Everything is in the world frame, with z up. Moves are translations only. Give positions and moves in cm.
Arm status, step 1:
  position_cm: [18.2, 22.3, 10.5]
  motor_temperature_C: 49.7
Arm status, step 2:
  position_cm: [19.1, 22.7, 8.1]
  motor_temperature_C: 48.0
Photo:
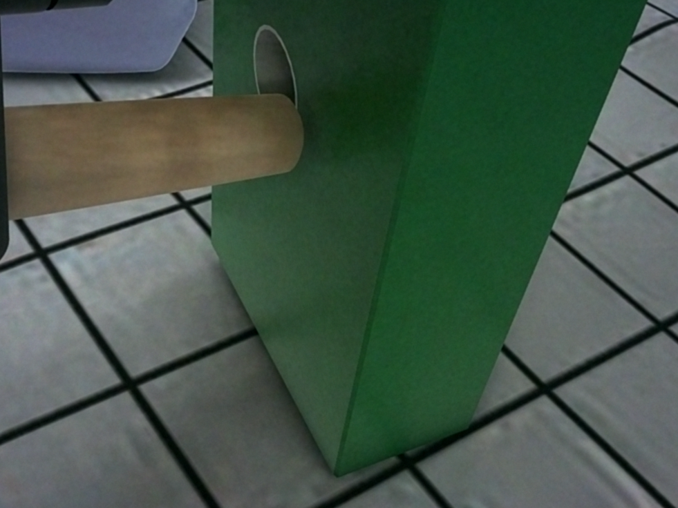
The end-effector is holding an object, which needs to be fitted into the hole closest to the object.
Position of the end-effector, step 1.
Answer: [18.2, 22.3, 10.5]
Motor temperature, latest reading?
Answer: 48.0 C
